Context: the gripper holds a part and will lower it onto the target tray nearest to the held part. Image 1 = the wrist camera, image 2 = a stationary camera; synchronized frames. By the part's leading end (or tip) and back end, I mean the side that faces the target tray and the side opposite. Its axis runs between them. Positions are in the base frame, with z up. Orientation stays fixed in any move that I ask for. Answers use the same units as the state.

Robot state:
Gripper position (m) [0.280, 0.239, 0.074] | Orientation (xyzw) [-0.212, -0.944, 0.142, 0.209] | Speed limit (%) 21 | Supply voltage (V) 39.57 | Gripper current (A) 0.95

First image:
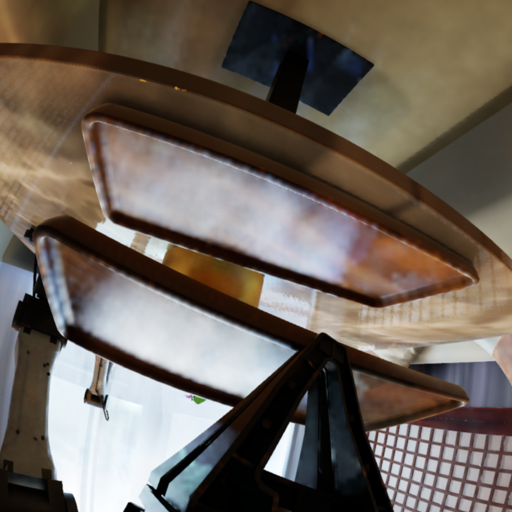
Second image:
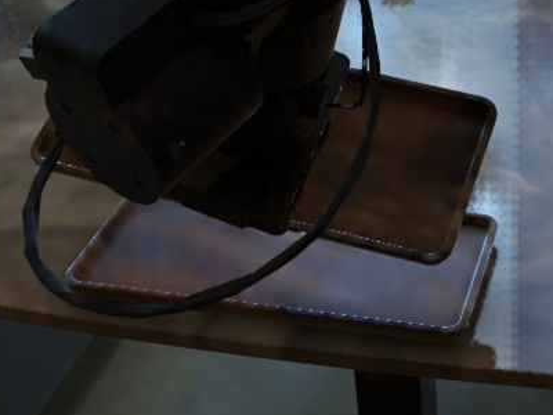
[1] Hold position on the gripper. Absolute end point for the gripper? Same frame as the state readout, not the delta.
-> [0.280, 0.239, 0.074]
